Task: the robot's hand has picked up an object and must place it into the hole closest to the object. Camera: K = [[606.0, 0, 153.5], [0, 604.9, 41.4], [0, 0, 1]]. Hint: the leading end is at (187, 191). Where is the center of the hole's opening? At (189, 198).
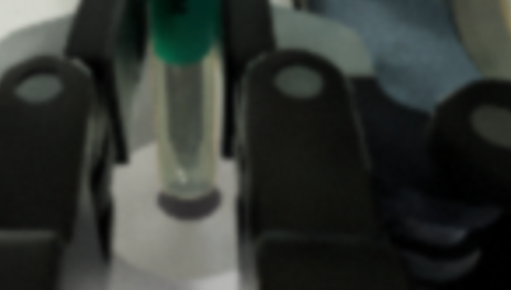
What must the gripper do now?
Swing the object's back end 6 degrees to the far side, pivoting on its leading end. Move the object 2 mm to the far side. Then slide it straight in.

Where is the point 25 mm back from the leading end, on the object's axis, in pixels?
(185, 117)

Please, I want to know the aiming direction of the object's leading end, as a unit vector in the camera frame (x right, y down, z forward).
[0.06, 0.79, 0.62]

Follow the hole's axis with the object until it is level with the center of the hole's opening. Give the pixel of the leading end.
(189, 205)

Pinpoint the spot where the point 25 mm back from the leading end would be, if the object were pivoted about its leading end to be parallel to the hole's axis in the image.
(181, 110)

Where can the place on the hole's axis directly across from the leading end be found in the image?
(188, 185)

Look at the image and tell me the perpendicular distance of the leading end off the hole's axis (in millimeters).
2
